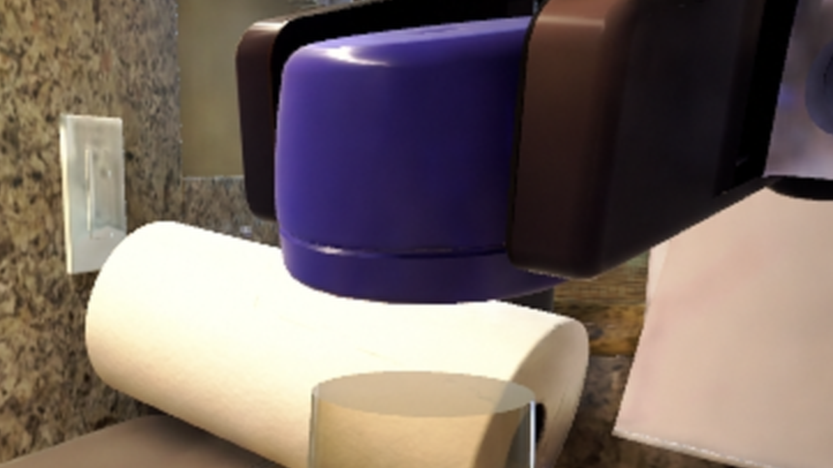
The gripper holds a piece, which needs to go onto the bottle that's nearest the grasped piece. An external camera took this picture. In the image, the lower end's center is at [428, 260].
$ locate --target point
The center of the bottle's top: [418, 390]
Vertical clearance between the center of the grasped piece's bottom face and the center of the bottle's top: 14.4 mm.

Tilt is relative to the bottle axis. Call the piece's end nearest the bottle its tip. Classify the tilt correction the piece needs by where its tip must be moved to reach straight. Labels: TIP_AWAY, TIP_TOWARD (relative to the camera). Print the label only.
TIP_TOWARD
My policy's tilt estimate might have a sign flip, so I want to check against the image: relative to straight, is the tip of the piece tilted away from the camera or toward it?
The tip is tilted away from the camera.
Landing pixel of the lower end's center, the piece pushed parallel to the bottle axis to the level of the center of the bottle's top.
[423, 396]
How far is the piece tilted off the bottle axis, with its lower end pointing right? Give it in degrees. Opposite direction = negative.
-0.2
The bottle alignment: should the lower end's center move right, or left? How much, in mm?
left, 0.5 mm
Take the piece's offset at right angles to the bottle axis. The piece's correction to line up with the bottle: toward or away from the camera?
Away
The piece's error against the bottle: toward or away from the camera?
Toward
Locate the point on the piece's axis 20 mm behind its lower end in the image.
[437, 51]
